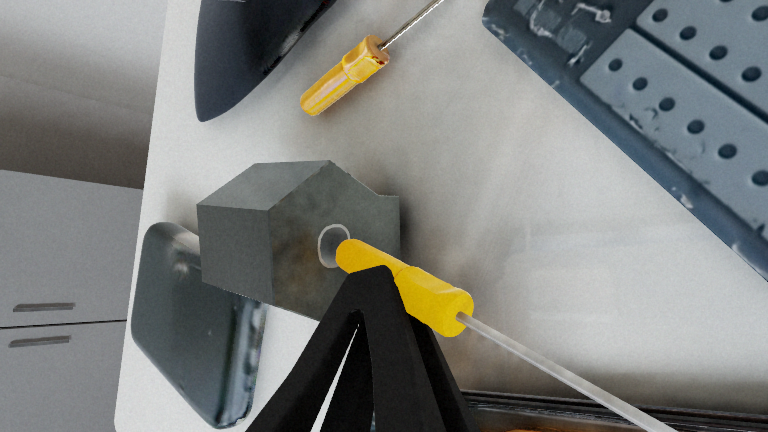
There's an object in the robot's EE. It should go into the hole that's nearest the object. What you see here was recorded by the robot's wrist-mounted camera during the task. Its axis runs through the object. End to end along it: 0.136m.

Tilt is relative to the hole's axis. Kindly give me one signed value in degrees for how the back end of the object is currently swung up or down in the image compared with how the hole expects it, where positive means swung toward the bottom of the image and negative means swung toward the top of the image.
+13°
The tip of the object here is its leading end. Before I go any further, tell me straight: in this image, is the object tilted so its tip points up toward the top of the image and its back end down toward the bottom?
Yes
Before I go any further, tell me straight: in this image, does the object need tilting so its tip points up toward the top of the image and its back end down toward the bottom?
No
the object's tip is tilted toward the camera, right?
no
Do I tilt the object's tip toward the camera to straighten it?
Yes.
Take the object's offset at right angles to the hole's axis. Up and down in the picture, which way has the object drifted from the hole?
Down
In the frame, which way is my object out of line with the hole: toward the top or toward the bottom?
bottom
